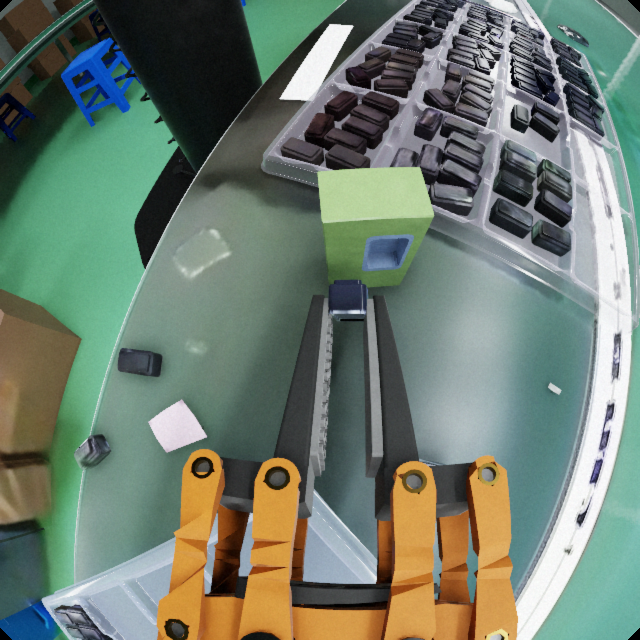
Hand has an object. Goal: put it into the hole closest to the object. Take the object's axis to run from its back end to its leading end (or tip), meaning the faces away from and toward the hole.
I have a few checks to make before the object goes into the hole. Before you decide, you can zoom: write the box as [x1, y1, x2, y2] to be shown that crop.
[230, 150, 440, 360]
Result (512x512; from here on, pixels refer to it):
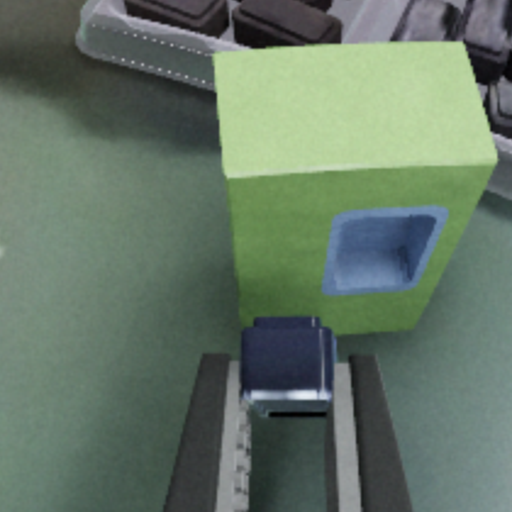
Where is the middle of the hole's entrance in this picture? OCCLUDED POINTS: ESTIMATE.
(379, 255)
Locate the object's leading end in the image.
(293, 332)
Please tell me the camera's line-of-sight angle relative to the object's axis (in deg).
77.2
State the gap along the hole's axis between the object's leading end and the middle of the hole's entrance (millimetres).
13.2
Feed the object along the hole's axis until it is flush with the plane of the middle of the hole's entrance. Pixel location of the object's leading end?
(285, 262)
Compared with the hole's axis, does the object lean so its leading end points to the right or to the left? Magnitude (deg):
6.7° right
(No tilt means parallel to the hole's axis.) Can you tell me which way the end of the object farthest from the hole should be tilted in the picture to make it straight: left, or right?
Right
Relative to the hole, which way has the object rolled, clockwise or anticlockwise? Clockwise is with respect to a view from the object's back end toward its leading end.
anticlockwise
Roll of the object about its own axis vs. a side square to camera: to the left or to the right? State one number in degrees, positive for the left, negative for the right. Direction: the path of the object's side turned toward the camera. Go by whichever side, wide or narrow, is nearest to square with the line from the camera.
5.4
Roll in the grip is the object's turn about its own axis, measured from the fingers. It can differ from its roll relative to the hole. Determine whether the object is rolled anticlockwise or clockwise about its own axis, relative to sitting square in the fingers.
anticlockwise
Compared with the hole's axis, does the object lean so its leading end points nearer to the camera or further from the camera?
nearer
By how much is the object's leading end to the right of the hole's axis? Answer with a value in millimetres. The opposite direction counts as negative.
-16.7
